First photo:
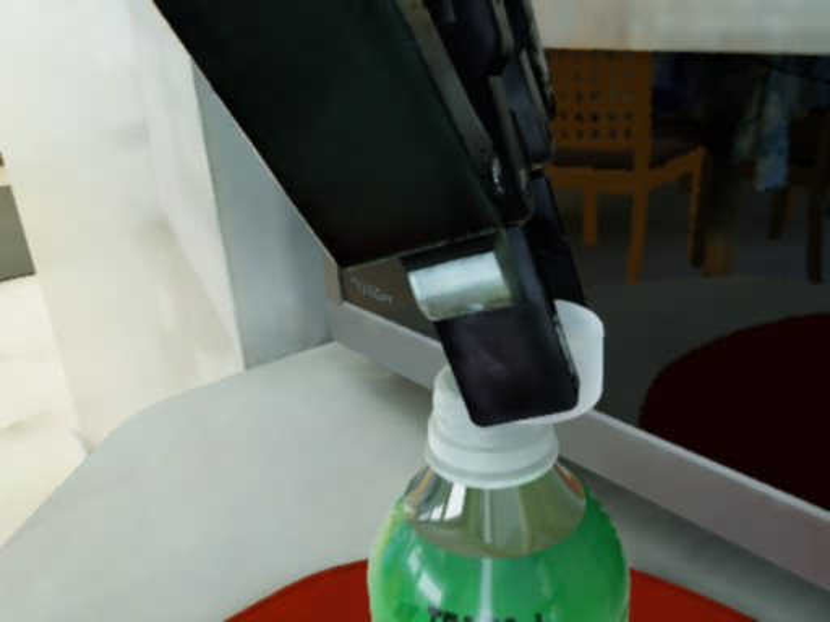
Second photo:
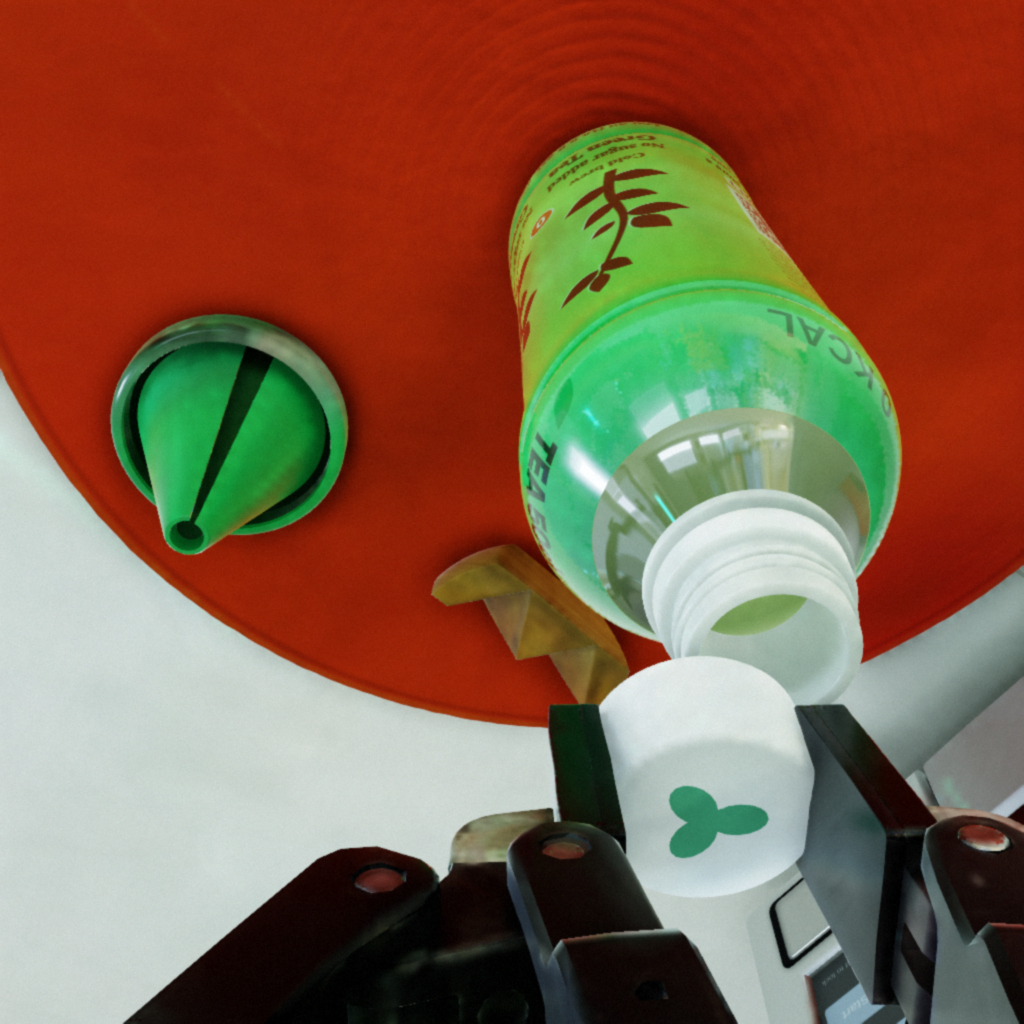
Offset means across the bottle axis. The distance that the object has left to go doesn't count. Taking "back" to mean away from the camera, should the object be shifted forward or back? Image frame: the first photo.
back
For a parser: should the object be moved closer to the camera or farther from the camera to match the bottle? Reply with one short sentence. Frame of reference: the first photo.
It should be moved farther from the camera.
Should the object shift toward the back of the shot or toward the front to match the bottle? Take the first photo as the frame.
Toward the back
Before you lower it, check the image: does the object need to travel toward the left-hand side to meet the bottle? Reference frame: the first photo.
Yes
